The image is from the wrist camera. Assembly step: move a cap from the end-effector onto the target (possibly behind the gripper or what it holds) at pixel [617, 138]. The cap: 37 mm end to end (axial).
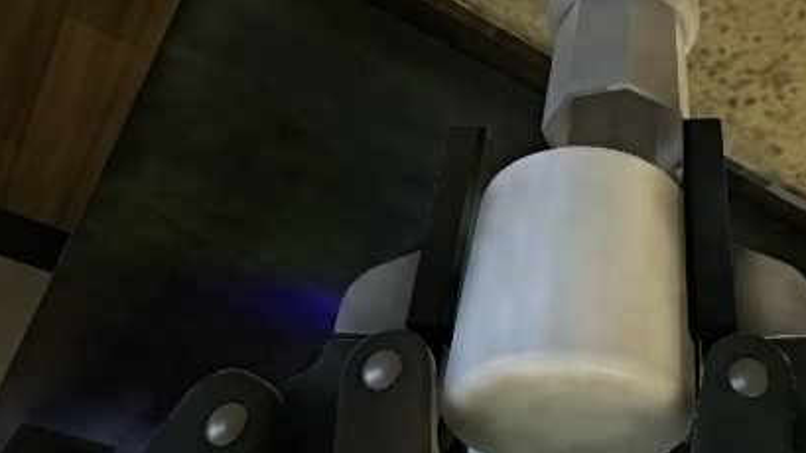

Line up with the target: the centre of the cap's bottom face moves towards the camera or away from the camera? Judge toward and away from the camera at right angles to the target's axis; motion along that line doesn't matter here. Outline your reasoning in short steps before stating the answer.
Leading end at [586, 208], target at [617, 138]
Gap along the axis ≈ 22.2 mm
Pushed straight on, it lands at [594, 118]
Its miss has a component of 18.6 px towards the camera
Scale that way ≈ 3.59 px/mm
Offset = 18.6 / 3.59 = 5.2 mm
Answer: away

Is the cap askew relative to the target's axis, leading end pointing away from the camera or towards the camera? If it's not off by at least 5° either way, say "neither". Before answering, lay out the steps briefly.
Leading end at [586, 208]
30 mm back along its center line: [575, 380]
If it were straight, that would be at [572, 378]
The difference has a component of 1.4 px away from the camera
At about 3.54 px/mm, that's 1.4 / 3.54 = 0.4 mm
Its back end leans asin(0.4 / 30) = 1° that way, so its leading end points towards the camera
Answer: neither

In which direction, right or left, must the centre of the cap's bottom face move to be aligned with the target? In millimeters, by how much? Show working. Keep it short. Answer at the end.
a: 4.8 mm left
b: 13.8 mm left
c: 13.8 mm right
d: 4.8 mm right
Leading end at [586, 208], target at [617, 138]
Gap along the axis ≈ 22.2 mm
Pushed straight on, it lands at [594, 118]
Its miss has a component of 24.2 px left
Scale that way ≈ 5.06 px/mm
Offset = 24.2 / 5.06 = 4.8 mm
Answer: d
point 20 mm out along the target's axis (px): [613, 219]
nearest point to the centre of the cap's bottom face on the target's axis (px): [613, 229]
